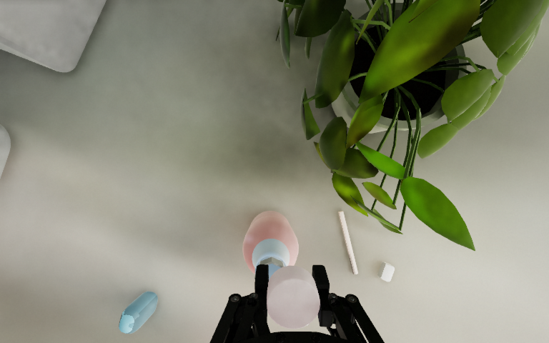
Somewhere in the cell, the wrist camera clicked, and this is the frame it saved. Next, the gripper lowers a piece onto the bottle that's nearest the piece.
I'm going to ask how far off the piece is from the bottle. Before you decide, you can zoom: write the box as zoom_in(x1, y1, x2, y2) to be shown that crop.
zoom_in(230, 220, 350, 340)
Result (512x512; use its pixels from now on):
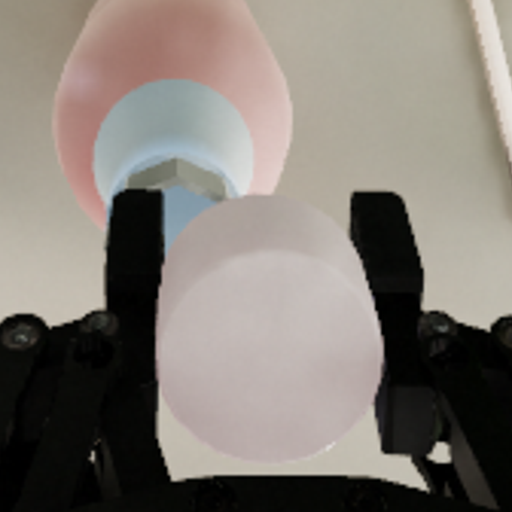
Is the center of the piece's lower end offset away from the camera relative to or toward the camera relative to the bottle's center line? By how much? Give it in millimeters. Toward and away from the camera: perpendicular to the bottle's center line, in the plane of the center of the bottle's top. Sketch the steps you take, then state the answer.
Leading end at (261, 293), bottle at (175, 249)
Gap along the axis ≈ 32.3 mm
Pushed straight on, it lands at (245, 220)
Its miss has a component of 19.9 px toward the camera
Scale that way ≈ 5.91 px/mm
Offset = 19.9 / 5.91 = 3.4 mm
So: Toward, 3.4 mm
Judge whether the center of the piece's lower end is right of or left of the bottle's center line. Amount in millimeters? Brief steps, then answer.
Leading end at (261, 293), bottle at (175, 249)
Gap along the axis ≈ 32.3 mm
Pushed straight on, it lands at (245, 220)
Its miss has a component of 73.0 px right
Scale that way ≈ 5.78 px/mm
Offset = 73.0 / 5.78 = 12.6 mm
So: Right, 12.6 mm
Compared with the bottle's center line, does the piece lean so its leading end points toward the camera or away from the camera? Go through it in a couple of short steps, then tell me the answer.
If it were straight, the piece would be seen about 22° from end-on
It's seen about 30° from end-on
Its back end leans 30 - 22 = 8° away from the camera, so its leading end points toward the camera
So: Toward
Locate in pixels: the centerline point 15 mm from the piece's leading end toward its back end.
(269, 355)
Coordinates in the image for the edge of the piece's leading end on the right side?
(365, 282)
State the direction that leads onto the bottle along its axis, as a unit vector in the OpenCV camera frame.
[-0.02, 0.06, 1.00]
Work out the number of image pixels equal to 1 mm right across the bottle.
5.8
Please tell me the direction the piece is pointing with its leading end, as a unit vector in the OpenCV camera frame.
[0.00, -0.09, 1.00]
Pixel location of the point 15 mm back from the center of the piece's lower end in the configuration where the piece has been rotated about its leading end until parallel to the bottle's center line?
(272, 339)
